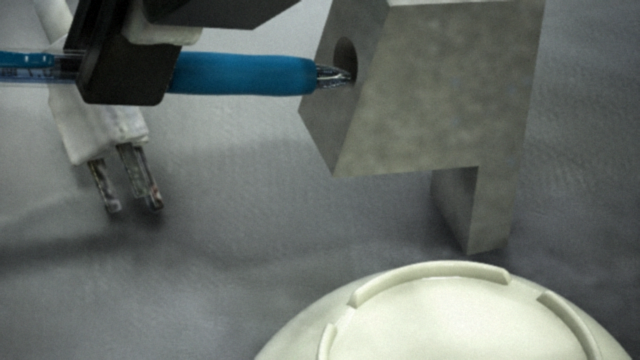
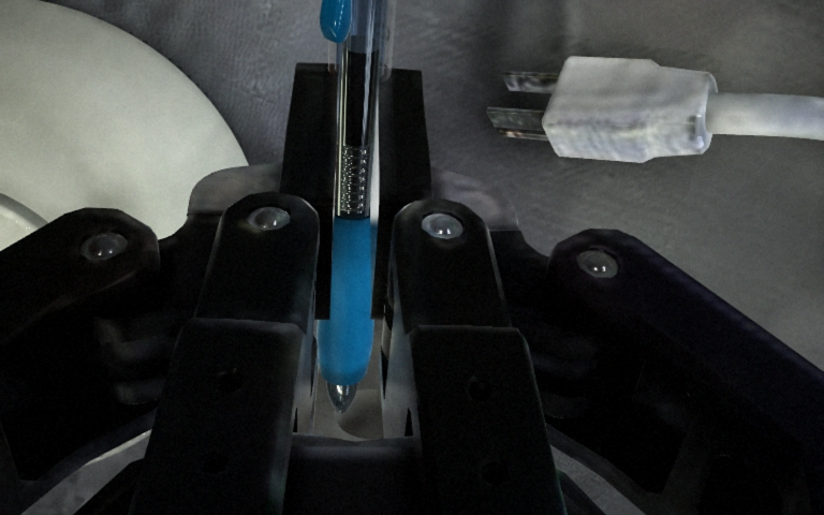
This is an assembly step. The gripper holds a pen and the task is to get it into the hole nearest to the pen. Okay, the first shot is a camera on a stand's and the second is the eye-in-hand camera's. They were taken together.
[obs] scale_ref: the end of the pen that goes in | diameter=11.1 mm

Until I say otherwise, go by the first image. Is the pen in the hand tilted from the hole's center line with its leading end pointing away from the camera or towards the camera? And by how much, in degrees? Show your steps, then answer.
If it were straight, the pen would be seen about 63° from end-on
It's seen about 61° from end-on
Its rear end leans 63 - 61 = 2° towards the camera, so its leading end points away from the camera
Answer: Away, 2°
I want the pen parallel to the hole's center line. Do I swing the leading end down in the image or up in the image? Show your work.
Leading end at (348, 78)
50 mm back along its center line: (181, 72)
If it were straight, that would be at (177, 88)
The difference has a component of 15.7 px up in the image
At about 3.85 px/mm, that's 15.7 / 3.85 = 4.1 mm
Its rear end leans asin(4.1 / 50) = 5° that way, so its leading end points down in the image
Answer: Up
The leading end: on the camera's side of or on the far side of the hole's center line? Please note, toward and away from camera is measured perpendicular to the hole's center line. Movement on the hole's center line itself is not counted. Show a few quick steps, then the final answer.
The first image: leading end at (348, 78), hole at (345, 64)
The second image: leading end at (341, 408), hole at (369, 413)
Let g be the gap along the axis, d the offset away from the first image's camera, and s the offset downward in the first image
s ≈ 3.9 mm
In the first image it looks -0.7 mm out along the axis: 0.9 g + 0.45 d = -0.7
In the second image it looks -6.0 mm across the axis (right is positive): 0.73 d - 0.69 s = -6.0
Solving: g = 1.5 mm, d = -4.5 mm
Answer: Camera's side
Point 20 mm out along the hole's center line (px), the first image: (279, 67)
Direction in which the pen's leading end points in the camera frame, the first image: [0.88, 0.00, 0.48]
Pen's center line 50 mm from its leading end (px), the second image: (350, 221)
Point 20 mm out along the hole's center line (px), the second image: (373, 340)
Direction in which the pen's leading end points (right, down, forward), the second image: [-0.08, 0.76, 0.64]
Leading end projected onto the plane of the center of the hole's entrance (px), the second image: (341, 413)
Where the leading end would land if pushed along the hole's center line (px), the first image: (353, 77)
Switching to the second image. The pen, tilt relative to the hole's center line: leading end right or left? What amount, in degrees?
Left, 1°
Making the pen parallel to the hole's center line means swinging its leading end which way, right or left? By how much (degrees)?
Right, 1°
